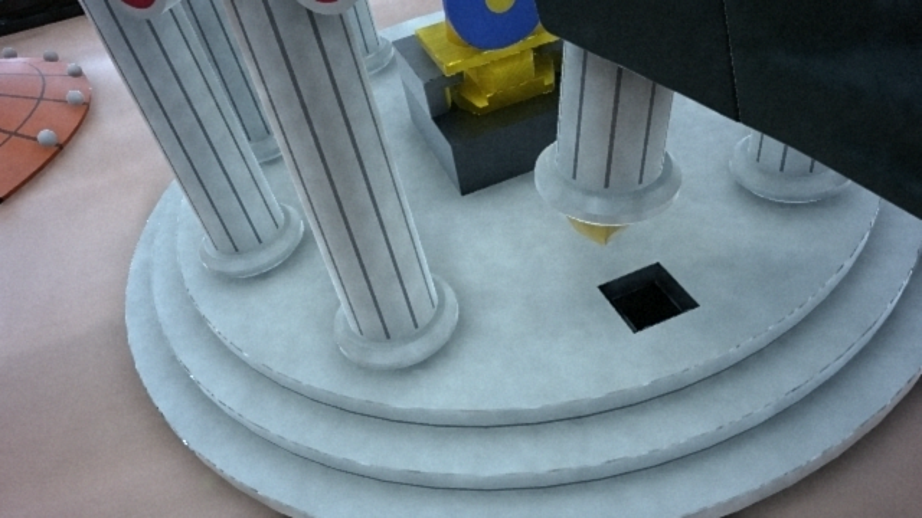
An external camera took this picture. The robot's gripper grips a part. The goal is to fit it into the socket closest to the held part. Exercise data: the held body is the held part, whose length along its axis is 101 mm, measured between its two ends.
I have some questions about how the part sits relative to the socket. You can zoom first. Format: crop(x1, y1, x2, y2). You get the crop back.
crop(460, 60, 800, 400)
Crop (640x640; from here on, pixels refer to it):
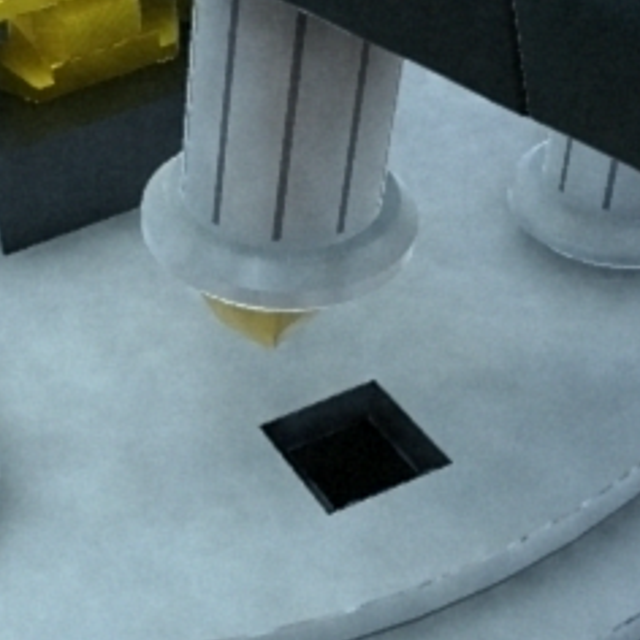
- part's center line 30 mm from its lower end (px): (293, 71)
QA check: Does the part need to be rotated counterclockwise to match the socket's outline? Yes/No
No
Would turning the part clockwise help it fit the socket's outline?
Yes.
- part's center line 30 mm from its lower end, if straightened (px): (255, 75)
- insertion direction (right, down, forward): [0.17, 0.72, 0.67]
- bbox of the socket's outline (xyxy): [263, 382, 447, 510]
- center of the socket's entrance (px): (352, 443)
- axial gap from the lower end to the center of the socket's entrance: 15 mm
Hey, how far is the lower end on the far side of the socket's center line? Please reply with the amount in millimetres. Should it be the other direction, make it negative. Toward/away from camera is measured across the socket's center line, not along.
4
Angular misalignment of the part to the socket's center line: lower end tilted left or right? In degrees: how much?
left, 6.6°
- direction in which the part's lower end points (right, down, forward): [0.05, 0.73, 0.68]
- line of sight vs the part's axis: 49.9°
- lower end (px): (265, 321)
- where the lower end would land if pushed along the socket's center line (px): (268, 417)
